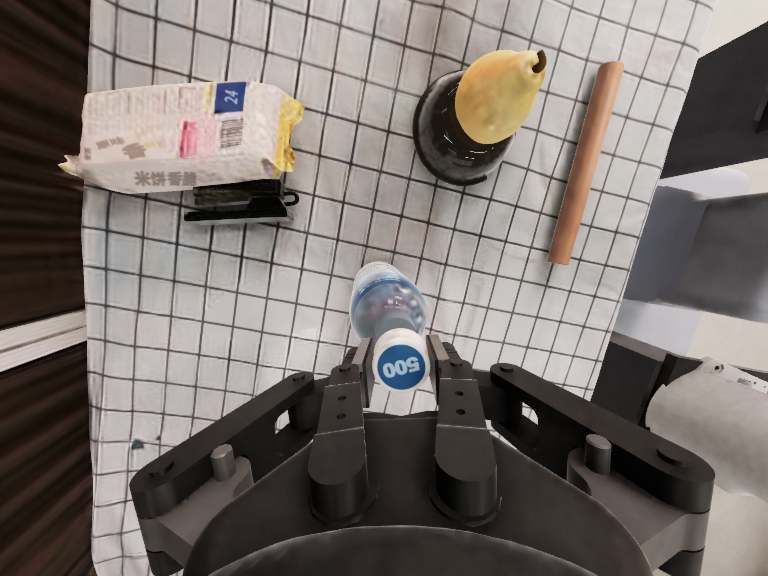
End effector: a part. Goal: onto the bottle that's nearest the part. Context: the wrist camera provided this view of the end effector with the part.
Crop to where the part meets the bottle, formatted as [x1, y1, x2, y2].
[350, 300, 460, 410]
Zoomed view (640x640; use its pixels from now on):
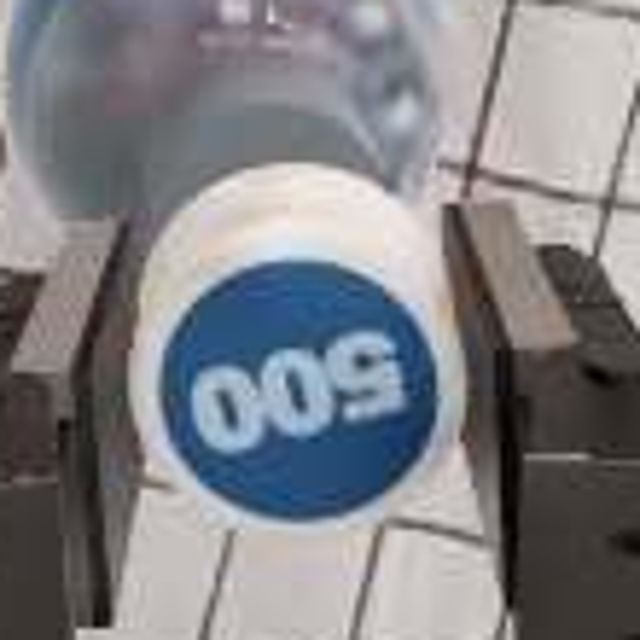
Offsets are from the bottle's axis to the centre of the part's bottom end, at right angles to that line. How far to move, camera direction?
4.8 mm toward the camera.
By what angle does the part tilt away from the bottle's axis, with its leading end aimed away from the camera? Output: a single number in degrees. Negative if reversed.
4
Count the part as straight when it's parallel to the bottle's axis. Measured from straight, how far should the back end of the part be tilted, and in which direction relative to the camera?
4°, away from the camera
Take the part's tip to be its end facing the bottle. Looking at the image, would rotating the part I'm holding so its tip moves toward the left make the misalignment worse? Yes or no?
No
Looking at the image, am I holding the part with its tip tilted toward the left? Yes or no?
No
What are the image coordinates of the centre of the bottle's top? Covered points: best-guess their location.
[272, 215]
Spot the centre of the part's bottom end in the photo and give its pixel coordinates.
[294, 314]
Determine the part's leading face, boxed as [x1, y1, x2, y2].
[138, 163, 452, 461]
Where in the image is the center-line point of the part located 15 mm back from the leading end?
[297, 381]
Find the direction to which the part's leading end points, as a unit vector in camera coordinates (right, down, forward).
[0.05, -0.16, 0.99]
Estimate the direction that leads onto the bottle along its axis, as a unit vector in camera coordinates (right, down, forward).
[-0.08, -0.18, 0.98]
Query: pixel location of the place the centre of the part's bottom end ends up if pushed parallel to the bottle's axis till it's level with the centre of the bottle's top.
[275, 258]
